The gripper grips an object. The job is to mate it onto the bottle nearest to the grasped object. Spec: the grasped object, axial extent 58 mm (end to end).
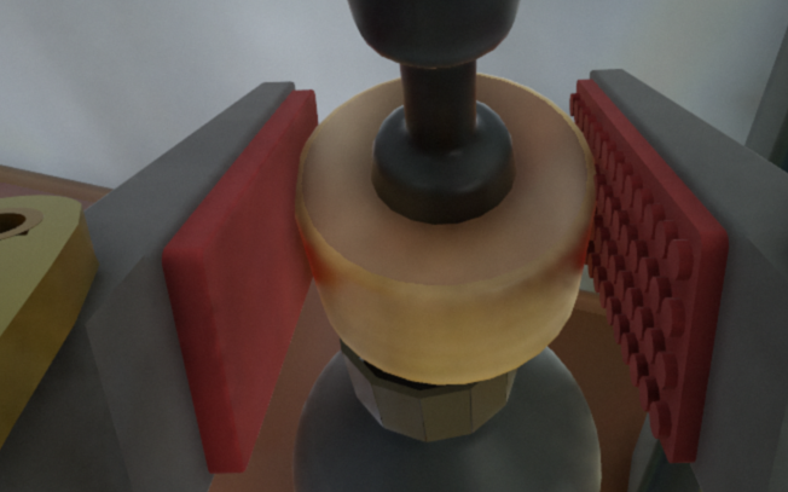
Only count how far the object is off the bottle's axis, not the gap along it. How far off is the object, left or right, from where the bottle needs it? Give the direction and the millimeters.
3.9 mm right
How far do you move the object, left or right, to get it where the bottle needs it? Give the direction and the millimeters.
3.9 mm left
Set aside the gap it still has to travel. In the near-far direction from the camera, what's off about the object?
It's too near the camera.
